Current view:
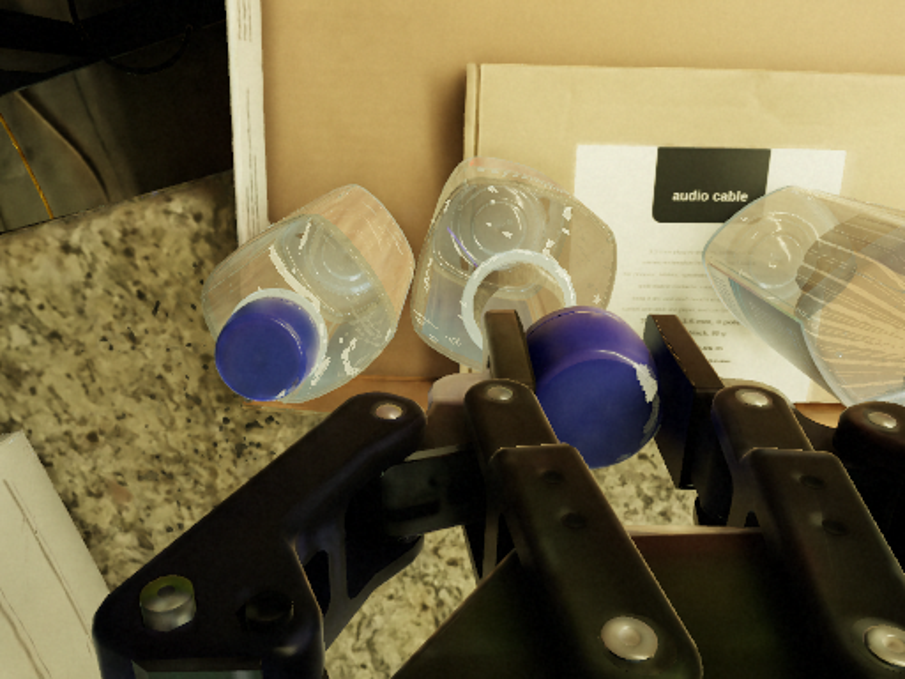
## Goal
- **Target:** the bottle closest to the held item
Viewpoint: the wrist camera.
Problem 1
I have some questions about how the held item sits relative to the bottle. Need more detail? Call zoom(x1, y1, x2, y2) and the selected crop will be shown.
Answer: zoom(420, 220, 680, 480)
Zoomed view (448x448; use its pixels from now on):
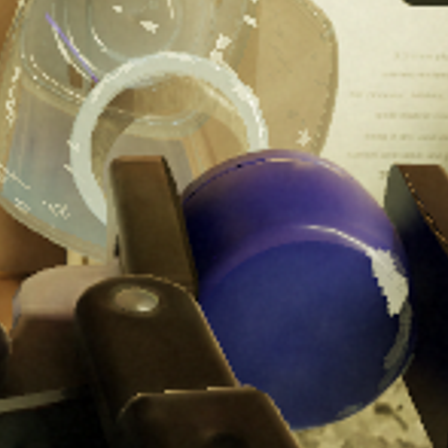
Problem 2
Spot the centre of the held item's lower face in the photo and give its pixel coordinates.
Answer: (267, 250)
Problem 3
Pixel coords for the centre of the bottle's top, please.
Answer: (176, 181)
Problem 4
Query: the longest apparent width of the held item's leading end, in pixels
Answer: 230 px
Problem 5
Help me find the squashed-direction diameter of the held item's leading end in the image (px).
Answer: 199 px
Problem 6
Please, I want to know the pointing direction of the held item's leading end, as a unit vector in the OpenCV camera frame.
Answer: [-0.03, -0.42, 0.91]
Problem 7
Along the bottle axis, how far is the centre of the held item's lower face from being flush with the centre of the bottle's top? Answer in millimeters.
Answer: 34 mm
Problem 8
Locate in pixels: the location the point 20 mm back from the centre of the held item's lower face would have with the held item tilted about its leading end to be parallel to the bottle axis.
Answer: (291, 306)
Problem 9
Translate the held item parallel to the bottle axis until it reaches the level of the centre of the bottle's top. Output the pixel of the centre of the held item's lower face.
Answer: (237, 179)
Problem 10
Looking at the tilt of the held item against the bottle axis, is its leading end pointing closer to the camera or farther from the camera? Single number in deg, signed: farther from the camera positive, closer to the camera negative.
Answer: -9
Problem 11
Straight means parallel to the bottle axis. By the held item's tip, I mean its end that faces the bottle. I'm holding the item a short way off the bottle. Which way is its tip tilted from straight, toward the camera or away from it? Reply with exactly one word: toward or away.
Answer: toward
